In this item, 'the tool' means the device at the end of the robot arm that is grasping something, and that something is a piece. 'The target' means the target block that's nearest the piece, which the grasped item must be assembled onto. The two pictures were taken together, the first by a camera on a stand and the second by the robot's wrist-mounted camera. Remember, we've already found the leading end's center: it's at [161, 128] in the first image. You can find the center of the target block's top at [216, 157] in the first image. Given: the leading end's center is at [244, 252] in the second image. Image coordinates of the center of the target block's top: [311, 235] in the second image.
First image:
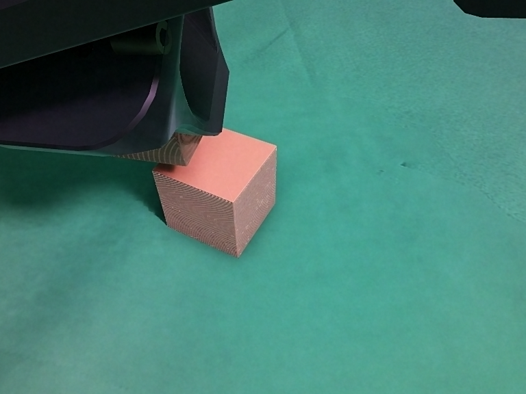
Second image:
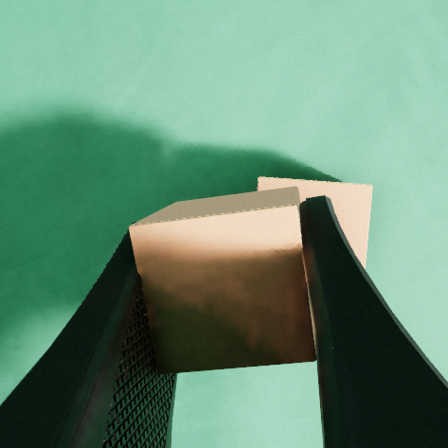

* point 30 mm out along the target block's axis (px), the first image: [206, 76]
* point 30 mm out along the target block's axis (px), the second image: [325, 253]
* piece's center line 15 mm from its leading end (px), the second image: [235, 270]
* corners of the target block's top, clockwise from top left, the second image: [257, 175], [373, 184], [363, 294], [249, 286]
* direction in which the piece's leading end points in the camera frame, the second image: [0.09, -0.19, 0.98]
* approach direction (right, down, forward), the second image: [0.02, -0.08, 1.00]
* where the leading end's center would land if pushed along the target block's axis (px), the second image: [246, 247]
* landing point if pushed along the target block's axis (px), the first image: [166, 149]
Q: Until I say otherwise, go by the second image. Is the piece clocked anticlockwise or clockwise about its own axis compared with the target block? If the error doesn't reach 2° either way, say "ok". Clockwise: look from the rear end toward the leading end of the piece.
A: anticlockwise
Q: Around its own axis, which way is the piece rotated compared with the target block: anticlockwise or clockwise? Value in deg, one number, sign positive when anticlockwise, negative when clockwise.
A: 12
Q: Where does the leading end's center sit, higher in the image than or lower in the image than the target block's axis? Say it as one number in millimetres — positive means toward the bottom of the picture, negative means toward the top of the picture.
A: 3
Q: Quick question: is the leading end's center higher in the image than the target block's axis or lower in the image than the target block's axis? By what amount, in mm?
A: 3 mm lower
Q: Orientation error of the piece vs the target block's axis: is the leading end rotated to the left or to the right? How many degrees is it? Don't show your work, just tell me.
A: 4° right
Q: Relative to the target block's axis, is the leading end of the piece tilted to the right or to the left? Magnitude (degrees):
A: 4° right
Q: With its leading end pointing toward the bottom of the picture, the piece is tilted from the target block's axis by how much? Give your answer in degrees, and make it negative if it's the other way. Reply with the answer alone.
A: -6
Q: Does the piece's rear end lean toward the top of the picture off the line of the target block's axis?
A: no
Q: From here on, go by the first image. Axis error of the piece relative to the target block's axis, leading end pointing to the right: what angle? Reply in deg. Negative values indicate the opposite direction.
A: 7
